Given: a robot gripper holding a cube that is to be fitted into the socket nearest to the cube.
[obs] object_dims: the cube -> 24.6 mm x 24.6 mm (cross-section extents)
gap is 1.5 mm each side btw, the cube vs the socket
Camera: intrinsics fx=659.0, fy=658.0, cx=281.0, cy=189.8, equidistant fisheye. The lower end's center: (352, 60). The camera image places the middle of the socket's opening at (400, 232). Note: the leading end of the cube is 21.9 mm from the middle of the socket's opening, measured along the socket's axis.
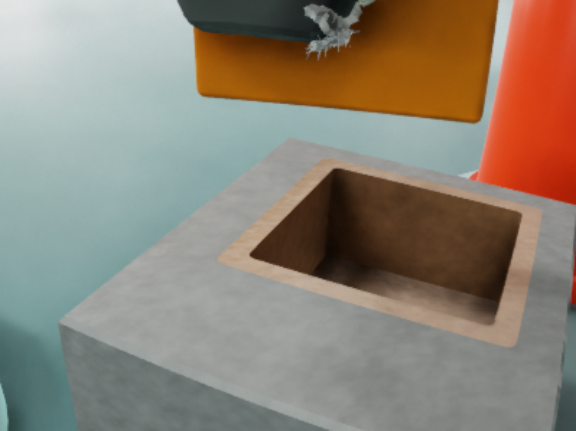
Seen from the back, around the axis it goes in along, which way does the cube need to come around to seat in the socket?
Clockwise
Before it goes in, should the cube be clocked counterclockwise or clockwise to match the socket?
clockwise
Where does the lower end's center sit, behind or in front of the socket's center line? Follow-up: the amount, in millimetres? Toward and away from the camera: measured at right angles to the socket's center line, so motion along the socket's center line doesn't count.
6 mm in front
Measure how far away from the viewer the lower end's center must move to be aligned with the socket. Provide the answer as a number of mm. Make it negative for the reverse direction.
6
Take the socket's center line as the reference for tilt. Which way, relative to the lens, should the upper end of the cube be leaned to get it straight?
Away from the lens
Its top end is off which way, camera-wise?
Toward the camera.
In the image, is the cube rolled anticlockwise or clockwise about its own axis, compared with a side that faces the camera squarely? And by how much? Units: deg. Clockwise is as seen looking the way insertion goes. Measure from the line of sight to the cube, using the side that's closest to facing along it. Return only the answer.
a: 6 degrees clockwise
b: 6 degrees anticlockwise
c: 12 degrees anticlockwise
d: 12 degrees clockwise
a
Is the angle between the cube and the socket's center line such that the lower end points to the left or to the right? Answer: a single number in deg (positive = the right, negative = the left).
2
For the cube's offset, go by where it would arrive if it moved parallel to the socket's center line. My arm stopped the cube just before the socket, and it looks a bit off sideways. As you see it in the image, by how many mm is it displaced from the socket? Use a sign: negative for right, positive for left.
+8 mm
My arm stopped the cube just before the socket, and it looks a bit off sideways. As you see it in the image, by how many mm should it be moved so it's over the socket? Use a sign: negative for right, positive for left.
-8 mm
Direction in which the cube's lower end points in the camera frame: [0.00, 0.85, 0.53]
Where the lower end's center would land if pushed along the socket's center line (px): (333, 248)
